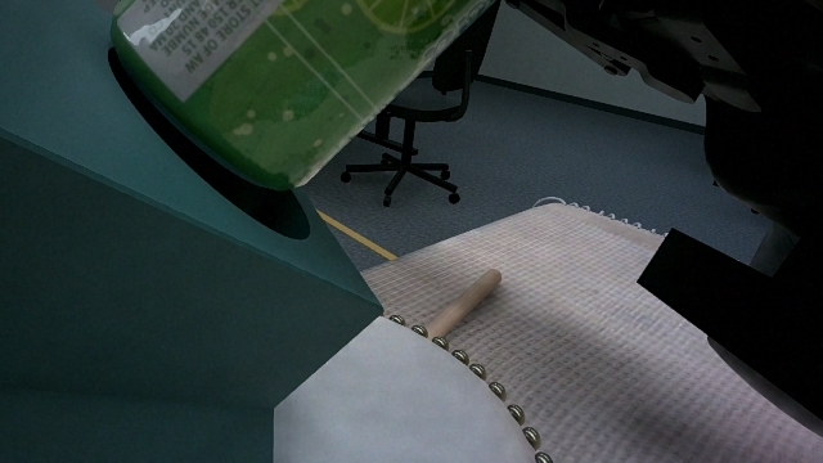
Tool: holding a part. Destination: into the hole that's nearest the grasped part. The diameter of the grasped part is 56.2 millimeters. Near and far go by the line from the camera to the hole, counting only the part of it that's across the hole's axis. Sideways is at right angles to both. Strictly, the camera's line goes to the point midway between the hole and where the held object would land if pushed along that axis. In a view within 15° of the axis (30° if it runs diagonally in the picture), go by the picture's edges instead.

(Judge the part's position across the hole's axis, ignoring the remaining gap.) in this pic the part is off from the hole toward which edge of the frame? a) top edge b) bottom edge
a

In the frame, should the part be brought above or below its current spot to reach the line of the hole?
Below

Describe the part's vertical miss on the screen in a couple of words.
Too far up
